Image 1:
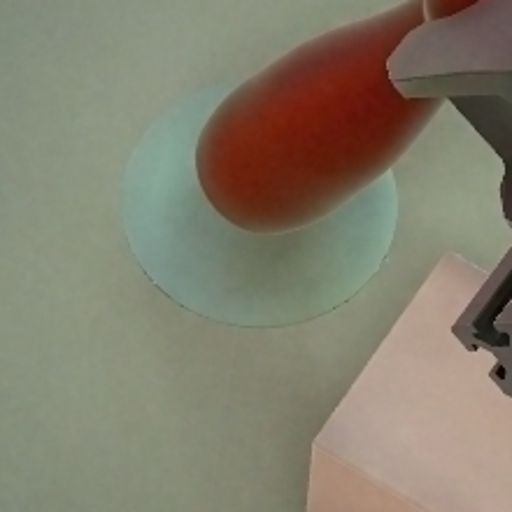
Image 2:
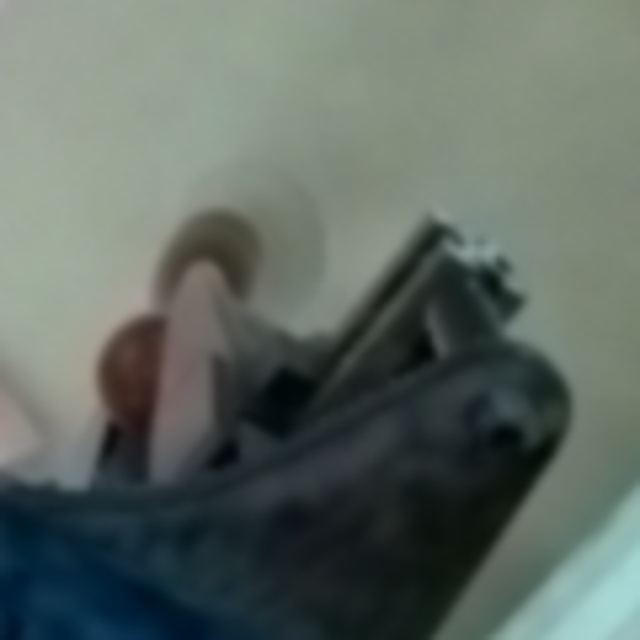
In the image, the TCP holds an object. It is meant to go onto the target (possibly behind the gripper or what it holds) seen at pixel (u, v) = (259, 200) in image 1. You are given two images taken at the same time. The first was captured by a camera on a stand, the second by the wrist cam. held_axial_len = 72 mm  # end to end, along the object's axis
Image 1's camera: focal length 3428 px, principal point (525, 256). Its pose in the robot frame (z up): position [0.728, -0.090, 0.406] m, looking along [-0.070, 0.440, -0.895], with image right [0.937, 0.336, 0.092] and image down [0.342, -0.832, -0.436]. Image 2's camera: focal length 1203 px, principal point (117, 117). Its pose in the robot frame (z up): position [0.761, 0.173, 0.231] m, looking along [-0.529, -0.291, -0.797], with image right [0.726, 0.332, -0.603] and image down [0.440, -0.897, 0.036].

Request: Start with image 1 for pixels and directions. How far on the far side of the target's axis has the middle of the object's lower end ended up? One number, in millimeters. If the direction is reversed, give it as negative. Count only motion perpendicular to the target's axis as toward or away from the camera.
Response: 0.1
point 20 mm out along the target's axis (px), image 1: (263, 124)
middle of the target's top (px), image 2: (245, 245)

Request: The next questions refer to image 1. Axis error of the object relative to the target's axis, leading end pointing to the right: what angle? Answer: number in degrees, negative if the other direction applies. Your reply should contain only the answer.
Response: -24

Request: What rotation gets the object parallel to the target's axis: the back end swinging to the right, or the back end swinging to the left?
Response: left
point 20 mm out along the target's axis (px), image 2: (188, 258)
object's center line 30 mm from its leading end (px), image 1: (369, 88)
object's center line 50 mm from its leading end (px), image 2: (173, 343)
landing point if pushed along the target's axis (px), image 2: (242, 244)

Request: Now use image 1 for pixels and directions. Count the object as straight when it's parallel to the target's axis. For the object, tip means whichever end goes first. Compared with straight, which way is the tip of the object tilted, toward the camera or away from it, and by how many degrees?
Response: Away from the camera, 6°

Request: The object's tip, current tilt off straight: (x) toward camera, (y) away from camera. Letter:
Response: y
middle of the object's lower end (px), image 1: (256, 170)
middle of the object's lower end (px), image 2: (221, 249)
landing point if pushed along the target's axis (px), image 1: (255, 199)

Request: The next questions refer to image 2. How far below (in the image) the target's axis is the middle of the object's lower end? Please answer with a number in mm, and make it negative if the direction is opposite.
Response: -0.3
